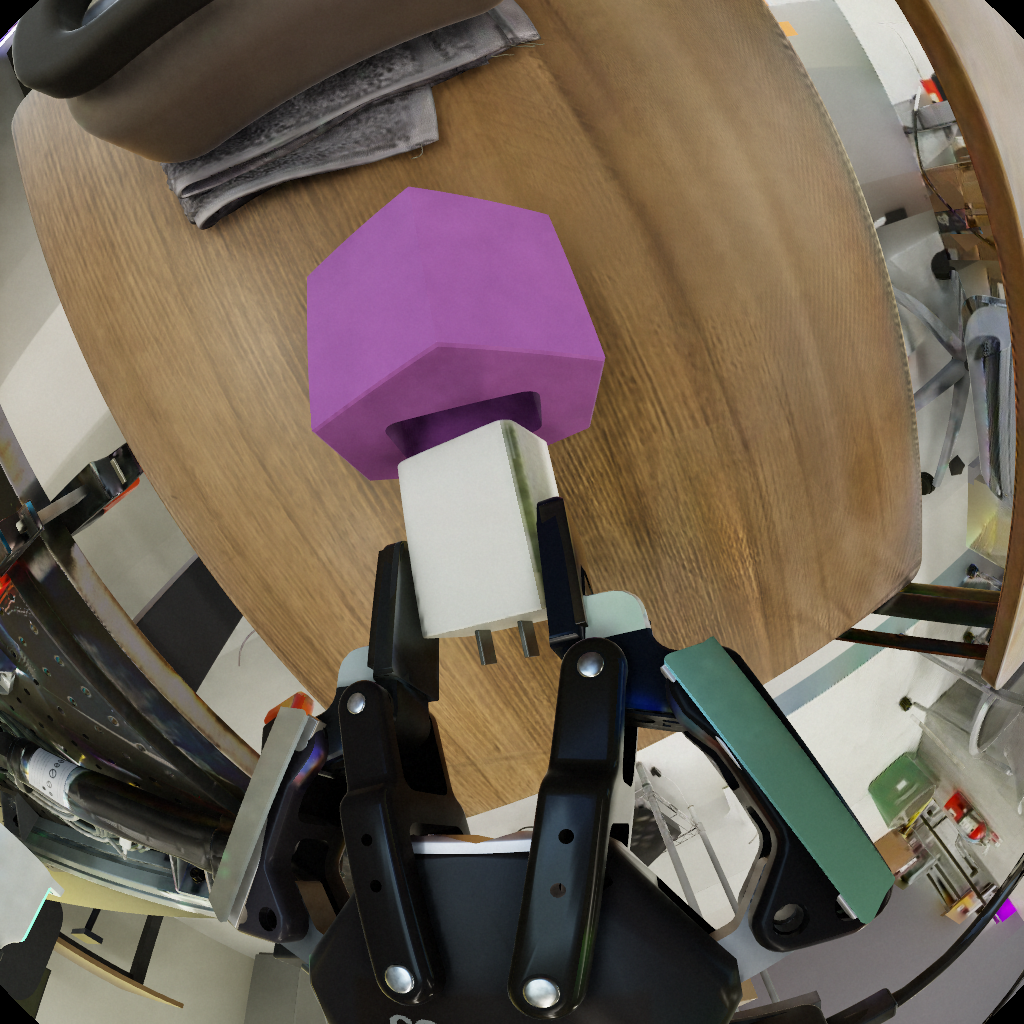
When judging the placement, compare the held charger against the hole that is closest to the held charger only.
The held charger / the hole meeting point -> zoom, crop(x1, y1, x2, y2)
crop(280, 340, 650, 710)
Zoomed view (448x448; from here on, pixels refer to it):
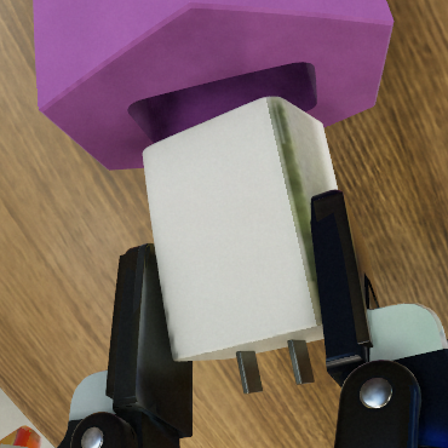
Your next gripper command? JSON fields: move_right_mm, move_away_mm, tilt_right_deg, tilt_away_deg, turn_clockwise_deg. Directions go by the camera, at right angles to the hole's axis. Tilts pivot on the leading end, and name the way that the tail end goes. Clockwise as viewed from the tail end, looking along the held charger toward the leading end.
{"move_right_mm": 0.6, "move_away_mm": -0.1, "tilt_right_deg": 2, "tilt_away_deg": 6, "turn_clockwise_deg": 25}
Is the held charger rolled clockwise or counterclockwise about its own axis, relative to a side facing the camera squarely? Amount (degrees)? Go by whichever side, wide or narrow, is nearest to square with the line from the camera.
Counterclockwise, 29°
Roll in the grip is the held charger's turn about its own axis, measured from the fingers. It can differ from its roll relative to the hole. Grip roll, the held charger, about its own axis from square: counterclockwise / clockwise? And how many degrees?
Counterclockwise, 12°
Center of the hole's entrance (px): (227, 106)
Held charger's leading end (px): (231, 136)
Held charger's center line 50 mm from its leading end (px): (270, 354)
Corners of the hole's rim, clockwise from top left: (121, 104), (316, 56), (317, 109), (156, 148)
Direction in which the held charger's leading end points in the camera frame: [-0.18, -0.92, 0.33]
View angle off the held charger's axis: 63°
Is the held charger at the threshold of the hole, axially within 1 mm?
No
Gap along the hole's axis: 7.7 mm
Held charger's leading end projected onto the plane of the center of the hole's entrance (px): (225, 107)
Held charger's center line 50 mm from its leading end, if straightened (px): (279, 353)
